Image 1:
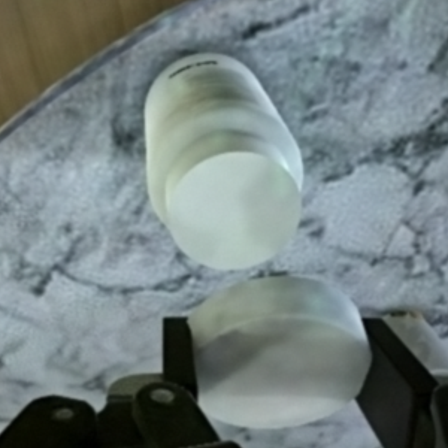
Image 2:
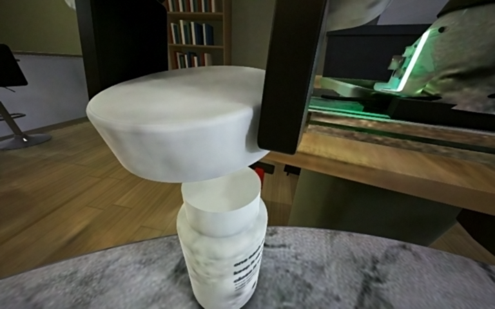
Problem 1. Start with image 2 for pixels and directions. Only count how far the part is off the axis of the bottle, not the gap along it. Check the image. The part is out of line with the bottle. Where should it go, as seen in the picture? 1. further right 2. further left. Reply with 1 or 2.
1
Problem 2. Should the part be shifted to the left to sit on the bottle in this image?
No
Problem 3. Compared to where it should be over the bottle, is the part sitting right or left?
left
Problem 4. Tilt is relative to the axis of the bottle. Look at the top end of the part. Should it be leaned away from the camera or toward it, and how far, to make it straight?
Away from the camera, 9 degrees
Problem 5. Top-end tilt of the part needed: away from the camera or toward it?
The top end needs tilting 9° away from the camera.
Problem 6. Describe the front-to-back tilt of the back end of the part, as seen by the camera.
Leaning toward the camera
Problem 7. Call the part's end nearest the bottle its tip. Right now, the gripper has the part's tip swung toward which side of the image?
Right
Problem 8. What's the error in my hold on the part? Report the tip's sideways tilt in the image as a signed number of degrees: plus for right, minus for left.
7°
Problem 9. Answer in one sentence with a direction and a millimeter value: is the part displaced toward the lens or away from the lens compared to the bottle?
It is displaced 17.3 mm toward the lens.
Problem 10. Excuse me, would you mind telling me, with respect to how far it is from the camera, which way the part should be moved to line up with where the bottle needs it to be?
Farther from the camera
